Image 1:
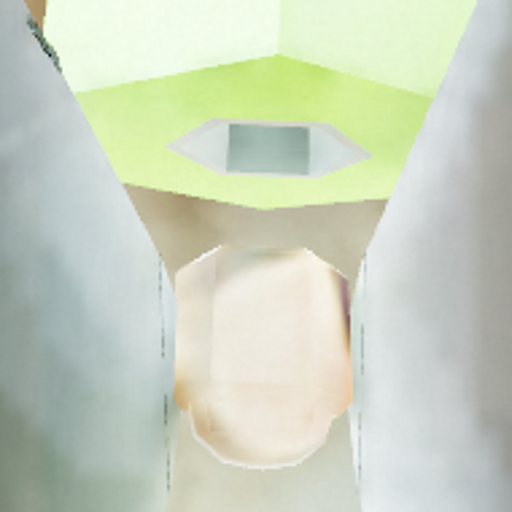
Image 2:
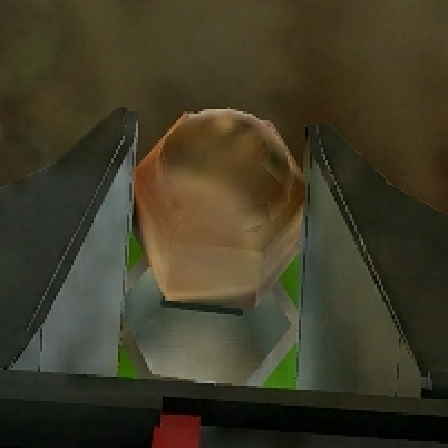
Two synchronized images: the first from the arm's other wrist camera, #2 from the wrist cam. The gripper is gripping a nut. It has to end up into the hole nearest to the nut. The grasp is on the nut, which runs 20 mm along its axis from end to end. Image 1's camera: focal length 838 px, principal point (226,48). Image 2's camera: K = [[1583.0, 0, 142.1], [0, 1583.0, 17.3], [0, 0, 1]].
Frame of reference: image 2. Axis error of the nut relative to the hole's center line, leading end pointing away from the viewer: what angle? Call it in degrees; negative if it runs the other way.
+7.7
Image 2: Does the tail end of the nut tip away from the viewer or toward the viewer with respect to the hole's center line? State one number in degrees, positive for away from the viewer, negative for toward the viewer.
-7.7
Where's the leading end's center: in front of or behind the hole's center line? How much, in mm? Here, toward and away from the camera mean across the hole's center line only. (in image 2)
in front, 0.2 mm
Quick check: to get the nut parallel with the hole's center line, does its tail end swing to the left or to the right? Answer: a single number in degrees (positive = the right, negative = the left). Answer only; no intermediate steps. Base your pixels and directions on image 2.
+0.5
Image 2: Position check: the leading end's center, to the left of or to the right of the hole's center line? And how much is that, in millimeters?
right, 0.3 mm
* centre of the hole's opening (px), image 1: (268,151)
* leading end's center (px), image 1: (262,267)
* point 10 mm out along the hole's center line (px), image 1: (266,234)
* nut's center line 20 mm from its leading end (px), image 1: (258,463)
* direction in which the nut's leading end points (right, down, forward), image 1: [0.04, -0.85, 0.53]
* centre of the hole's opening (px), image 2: (203,314)
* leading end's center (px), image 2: (215,245)
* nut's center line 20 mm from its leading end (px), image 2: (226,148)
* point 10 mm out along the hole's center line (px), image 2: (210,263)
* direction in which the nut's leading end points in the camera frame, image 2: [-0.02, 0.63, 0.78]
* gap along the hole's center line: 13.7 mm
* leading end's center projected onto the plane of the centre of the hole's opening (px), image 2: (206,316)
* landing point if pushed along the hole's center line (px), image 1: (266,150)
